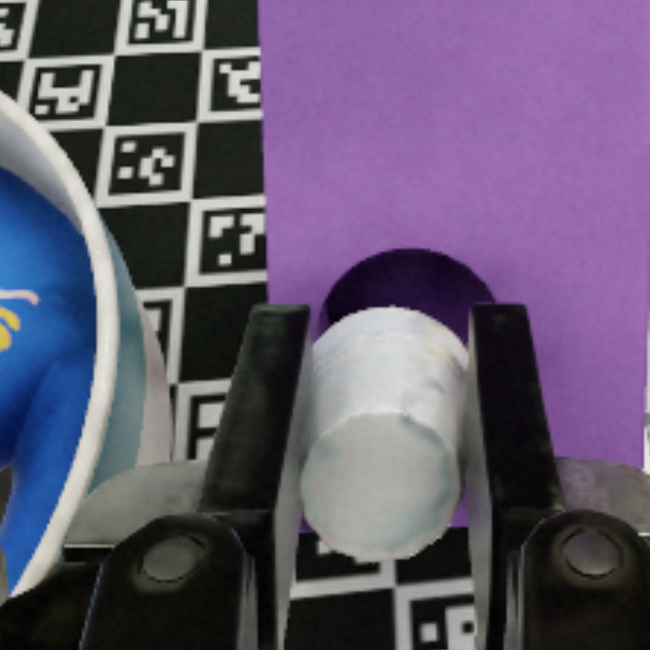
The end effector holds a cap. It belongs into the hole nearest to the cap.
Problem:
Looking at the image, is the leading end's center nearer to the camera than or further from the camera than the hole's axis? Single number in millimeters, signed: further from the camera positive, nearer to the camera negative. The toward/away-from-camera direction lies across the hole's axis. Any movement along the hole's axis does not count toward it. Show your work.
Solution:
Leading end at (387, 393), hole at (409, 338)
Gap along the axis ≈ 7.9 mm
Pushed straight in, it lands at (390, 366)
Its miss has a component of 28.2 px further from the camera
Scale that way ≈ 6.49 px/mm
Offset = 28.2 / 6.49 = 4.3 mm
So: 4.3
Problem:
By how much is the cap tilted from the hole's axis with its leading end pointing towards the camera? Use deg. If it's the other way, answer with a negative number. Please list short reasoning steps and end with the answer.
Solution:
Leading end at (387, 393)
20 mm back along its center line: (382, 469)
If it were straight, that would be at (380, 476)
The difference has a component of 6.9 px nearer to the camera
At about 7.77 px/mm, that's 6.9 / 7.77 = 0.9 mm
Its tail end leans asin(0.9 / 20) = 3° that way, so its leading end points further from the camera
So: -3
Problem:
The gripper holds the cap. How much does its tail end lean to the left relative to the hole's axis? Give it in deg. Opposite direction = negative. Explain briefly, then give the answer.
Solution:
Leading end at (387, 393)
20 mm back along its center line: (382, 469)
If it were straight, that would be at (380, 476)
The difference has a component of 1.5 px to the right
At about 8.54 px/mm, that's 1.5 / 8.54 = 0.2 mm
Its tail end leans asin(0.2 / 20) = 1° that way, so its leading end points to the left
So: -1
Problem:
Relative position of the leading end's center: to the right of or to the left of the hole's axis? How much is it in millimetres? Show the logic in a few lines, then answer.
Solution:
Leading end at (387, 393), hole at (409, 338)
Gap along the axis ≈ 7.9 mm
Pushed straight in, it lands at (390, 366)
Its miss has a component of 17.9 px to the left
Scale that way ≈ 6.97 px/mm
Offset = 17.9 / 6.97 = 2.6 mm
So: 2.6 mm left
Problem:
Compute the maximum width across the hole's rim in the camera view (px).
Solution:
190
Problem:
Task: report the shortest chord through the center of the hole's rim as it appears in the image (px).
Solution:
178
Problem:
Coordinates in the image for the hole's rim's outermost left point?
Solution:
(313, 334)
